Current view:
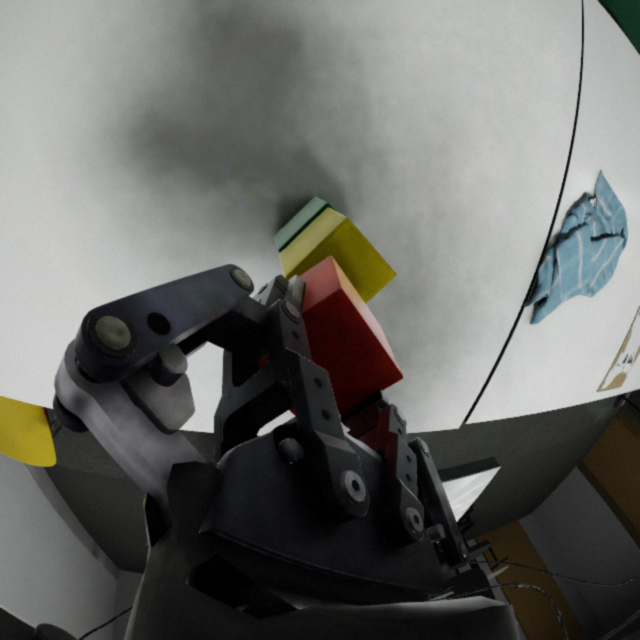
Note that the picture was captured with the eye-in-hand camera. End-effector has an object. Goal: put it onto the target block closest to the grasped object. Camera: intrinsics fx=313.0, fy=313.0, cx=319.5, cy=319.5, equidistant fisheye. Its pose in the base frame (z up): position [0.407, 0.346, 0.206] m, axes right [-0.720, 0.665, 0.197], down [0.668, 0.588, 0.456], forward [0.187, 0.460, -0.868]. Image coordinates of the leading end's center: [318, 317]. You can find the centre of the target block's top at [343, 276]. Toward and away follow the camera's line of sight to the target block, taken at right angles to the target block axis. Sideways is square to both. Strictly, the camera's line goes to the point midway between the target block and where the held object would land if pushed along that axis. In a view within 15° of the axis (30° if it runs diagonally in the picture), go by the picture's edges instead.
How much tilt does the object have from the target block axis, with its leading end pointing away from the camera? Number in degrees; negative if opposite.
6

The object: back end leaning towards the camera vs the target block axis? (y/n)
Yes

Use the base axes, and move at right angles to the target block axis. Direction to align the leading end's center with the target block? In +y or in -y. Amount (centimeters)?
+y, 0.22 cm

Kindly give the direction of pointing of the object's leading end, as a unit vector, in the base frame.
[-0.09, 0.13, -0.99]

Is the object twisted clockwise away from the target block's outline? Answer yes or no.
Yes

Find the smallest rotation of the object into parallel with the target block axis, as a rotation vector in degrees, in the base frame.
[-7, -5, 0]

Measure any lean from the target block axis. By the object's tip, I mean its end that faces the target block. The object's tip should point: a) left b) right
a

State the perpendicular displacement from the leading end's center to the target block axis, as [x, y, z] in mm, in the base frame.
[-24.0, 2.2, 0.0]

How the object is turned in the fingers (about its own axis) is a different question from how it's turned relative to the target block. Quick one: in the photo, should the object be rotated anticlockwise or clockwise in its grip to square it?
It should be rotated anticlockwise in its grip.

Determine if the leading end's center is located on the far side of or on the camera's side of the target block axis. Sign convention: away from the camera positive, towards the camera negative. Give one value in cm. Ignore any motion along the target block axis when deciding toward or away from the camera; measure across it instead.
0.36

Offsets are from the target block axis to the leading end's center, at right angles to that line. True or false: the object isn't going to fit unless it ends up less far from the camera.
True

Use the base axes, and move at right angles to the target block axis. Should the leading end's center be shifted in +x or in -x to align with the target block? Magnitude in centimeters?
-x, 2.40 cm

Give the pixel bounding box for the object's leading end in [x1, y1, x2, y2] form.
[254, 254, 380, 370]

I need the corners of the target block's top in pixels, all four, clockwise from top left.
[283, 277], [347, 216], [397, 275], [339, 328]

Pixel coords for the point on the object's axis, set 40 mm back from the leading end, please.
[322, 357]

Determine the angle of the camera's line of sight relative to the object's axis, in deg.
25°

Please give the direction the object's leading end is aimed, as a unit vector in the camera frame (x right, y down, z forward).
[-0.04, -0.44, 0.90]

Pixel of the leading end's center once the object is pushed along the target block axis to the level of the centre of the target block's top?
[311, 301]
